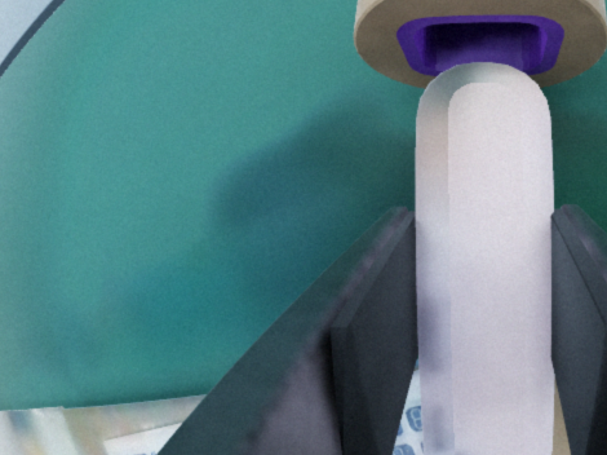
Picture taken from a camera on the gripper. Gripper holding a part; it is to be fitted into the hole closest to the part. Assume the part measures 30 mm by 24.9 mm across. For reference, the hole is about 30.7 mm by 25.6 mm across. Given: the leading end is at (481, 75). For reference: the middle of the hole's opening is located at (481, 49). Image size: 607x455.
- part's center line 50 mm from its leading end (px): (484, 281)
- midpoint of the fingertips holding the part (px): (485, 268)
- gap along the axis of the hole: 6.0 mm
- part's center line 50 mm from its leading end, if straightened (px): (481, 281)
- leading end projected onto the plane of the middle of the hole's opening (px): (481, 54)
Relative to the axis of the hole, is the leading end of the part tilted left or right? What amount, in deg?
left, 0.7°
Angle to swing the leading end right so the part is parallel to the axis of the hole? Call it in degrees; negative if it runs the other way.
0.7
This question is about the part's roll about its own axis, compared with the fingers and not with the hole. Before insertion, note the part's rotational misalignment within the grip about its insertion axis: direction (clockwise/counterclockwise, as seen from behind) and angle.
Clockwise, 3.6°
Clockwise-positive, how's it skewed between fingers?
+3.6°
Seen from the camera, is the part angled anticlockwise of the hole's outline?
No
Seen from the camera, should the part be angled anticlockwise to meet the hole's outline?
Yes
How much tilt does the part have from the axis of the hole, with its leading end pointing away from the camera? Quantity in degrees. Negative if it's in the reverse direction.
0.4
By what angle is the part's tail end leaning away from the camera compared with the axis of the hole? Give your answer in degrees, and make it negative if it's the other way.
-0.4
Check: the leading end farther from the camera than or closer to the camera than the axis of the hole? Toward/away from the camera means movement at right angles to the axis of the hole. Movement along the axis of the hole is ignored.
farther
